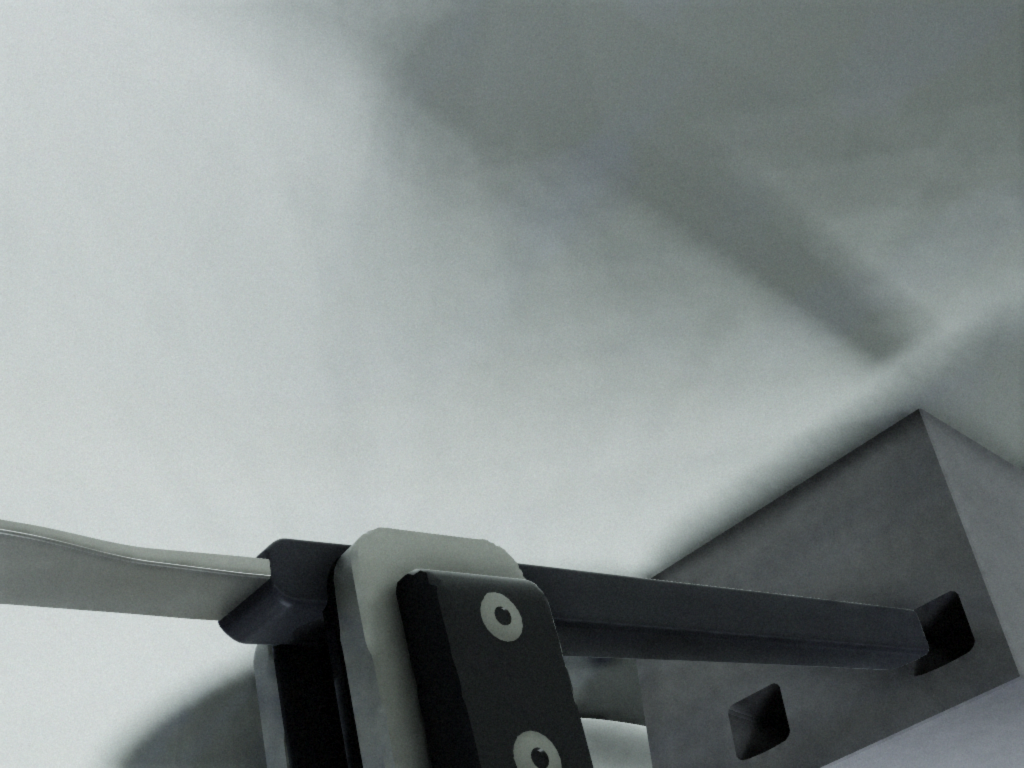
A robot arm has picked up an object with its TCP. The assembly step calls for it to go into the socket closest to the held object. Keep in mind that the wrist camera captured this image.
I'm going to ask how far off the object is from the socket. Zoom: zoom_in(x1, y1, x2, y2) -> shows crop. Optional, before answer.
zoom_in(720, 488, 1000, 768)
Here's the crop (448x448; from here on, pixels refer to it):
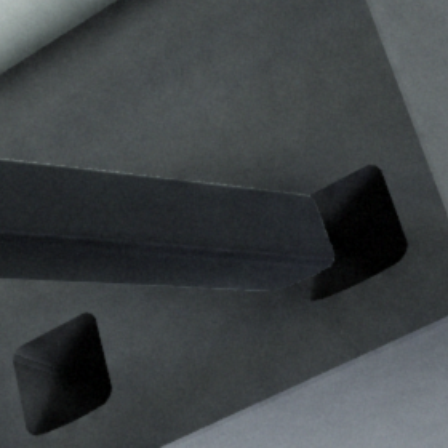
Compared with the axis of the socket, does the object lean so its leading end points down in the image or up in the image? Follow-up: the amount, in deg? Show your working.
Leading end at [292, 244]
30 mm back along its center line: [98, 228]
If it were straight, that would be at [95, 158]
The difference has a component of 62.8 px down in the image
At about 11.14 px/mm, that's 62.8 / 11.14 = 5.6 mm
Its back end leans asin(5.6 / 30) = 11° that way, so its leading end points up in the image
Final answer: up, 11°
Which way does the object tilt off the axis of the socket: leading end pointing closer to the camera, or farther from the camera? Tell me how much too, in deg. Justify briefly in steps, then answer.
Leading end at [292, 244]
30 mm back along its center line: [98, 228]
If it were straight, that would be at [95, 158]
The difference has a component of 24.8 px closer to the camera
At about 8.47 px/mm, that's 24.8 / 8.47 = 2.9 mm
Its back end leans asin(2.9 / 30) = 6° that way, so its leading end points farther from the camera
Final answer: farther, 6°
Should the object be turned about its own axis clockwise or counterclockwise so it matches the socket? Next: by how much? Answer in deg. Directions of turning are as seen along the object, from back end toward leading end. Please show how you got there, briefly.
Across its leading end, its midline runs from [279, 207] to [306, 281]
Matched to the socket, that would run from [277, 208] to [308, 280]
So it's rolled about 4° clockwise
Final answer: counterclockwise, 4°
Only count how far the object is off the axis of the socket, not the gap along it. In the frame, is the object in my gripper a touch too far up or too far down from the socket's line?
down
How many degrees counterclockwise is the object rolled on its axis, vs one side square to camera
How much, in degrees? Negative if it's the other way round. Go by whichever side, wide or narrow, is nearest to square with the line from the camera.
25
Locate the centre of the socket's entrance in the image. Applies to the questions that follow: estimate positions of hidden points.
[342, 234]
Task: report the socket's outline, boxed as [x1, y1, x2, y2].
[276, 159, 412, 308]
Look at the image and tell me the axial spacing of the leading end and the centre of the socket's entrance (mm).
6.3 mm
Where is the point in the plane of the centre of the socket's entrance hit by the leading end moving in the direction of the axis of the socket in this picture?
[329, 260]
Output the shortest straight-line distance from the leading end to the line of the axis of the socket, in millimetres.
2.9 mm
